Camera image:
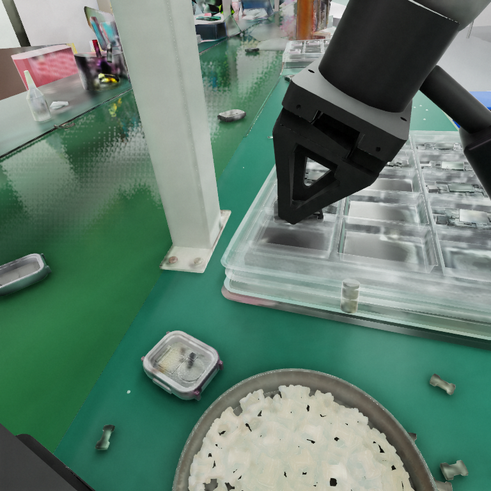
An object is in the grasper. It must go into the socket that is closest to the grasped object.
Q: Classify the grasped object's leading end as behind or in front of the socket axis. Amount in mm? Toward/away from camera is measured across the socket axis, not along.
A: behind, 8 mm
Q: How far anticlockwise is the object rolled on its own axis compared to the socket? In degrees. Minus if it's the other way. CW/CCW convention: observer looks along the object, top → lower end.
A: 14
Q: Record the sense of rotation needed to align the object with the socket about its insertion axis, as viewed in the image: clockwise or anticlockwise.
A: clockwise
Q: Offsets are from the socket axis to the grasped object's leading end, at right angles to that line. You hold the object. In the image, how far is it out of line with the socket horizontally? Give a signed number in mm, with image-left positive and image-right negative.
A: -3 mm
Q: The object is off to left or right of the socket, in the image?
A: Right
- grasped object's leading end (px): (297, 213)
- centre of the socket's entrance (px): (293, 228)
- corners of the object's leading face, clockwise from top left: (273, 204), (319, 203), (323, 223), (273, 223)
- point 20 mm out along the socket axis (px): (293, 207)
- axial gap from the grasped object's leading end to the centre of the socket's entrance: 9 mm
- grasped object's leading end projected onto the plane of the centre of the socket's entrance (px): (297, 222)
